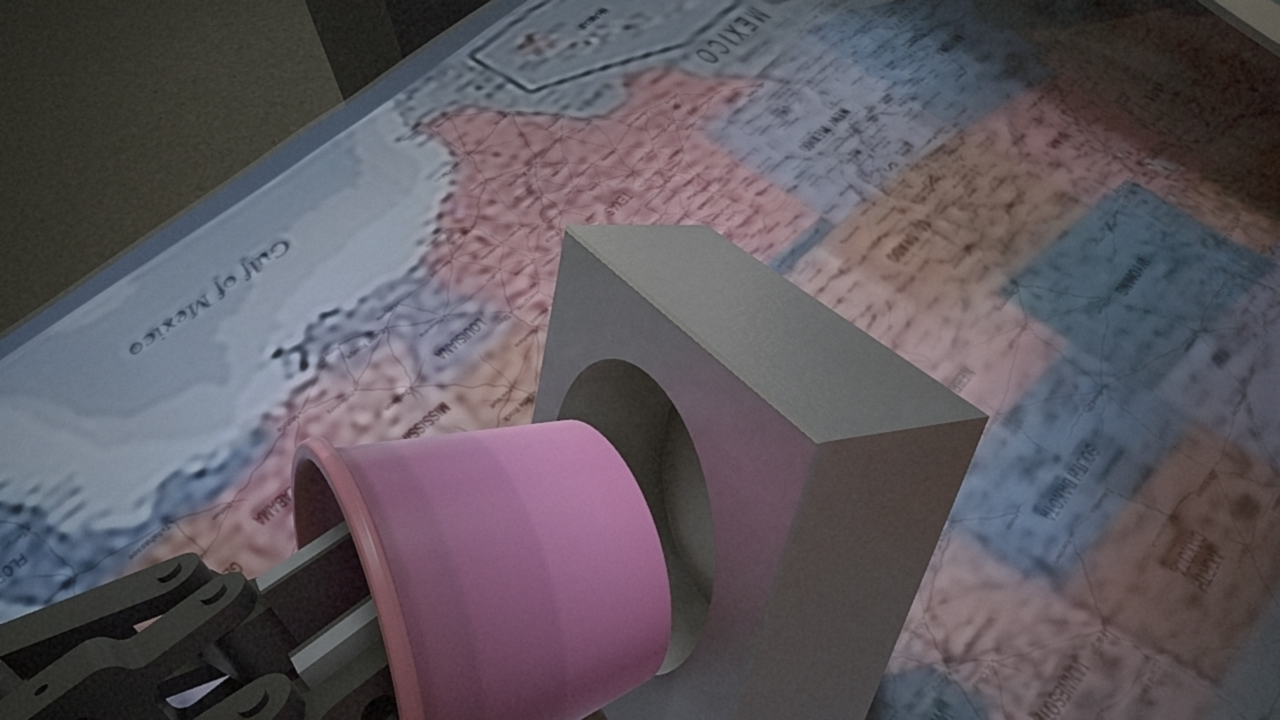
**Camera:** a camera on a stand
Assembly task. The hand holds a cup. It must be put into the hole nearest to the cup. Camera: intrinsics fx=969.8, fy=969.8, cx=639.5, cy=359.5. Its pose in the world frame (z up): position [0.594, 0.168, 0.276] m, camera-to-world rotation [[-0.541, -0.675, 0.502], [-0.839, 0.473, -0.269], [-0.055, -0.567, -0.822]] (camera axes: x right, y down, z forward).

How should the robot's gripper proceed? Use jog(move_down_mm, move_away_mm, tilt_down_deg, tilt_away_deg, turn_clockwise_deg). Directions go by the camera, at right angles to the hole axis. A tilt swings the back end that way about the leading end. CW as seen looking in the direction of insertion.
jog(-6.2, -2.5, -6, -4, 0)

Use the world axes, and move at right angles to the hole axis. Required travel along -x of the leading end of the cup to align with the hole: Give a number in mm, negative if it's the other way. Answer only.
-3.9

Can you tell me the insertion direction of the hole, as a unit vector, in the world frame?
[-0.15, -0.89, -0.44]

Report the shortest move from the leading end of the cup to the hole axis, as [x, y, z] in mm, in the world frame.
[3.9, -2.9, 4.6]

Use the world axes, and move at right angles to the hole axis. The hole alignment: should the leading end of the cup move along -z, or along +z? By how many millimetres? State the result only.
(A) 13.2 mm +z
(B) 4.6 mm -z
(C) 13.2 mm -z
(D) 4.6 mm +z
D

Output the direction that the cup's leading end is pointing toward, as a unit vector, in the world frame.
[-0.09, -0.94, -0.34]

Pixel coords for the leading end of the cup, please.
(599, 549)

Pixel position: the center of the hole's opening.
(621, 514)

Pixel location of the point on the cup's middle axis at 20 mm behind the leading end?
(511, 578)

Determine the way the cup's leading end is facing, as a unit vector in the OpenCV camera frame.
[0.85, -0.19, 0.49]

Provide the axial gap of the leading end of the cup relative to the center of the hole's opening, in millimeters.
5.3

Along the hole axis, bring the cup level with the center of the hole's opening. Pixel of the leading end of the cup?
(620, 545)

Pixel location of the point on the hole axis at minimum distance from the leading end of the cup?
(599, 518)

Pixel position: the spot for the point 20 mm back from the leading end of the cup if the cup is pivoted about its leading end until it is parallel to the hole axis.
(511, 567)
